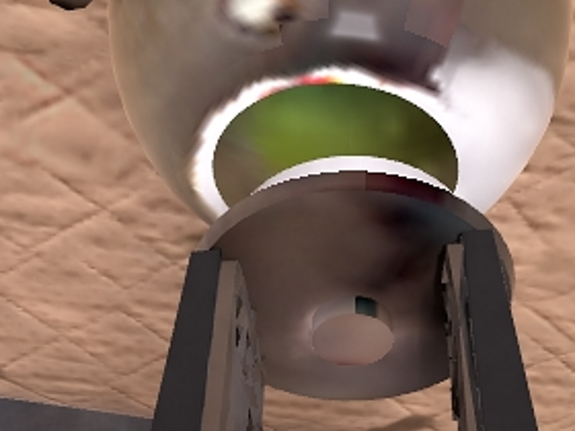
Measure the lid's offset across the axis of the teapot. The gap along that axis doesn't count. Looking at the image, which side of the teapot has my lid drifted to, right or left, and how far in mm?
Right, 3 mm

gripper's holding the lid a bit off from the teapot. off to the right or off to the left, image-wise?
to the right

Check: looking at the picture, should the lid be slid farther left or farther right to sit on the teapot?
Farther left

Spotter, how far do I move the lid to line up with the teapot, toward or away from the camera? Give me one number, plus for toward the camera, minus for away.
-3 mm

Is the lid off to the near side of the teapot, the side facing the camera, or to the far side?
near

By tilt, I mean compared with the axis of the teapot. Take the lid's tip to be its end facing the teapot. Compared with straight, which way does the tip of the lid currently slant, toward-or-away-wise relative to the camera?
Away from the camera

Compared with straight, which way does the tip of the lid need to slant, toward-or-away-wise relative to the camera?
Toward the camera
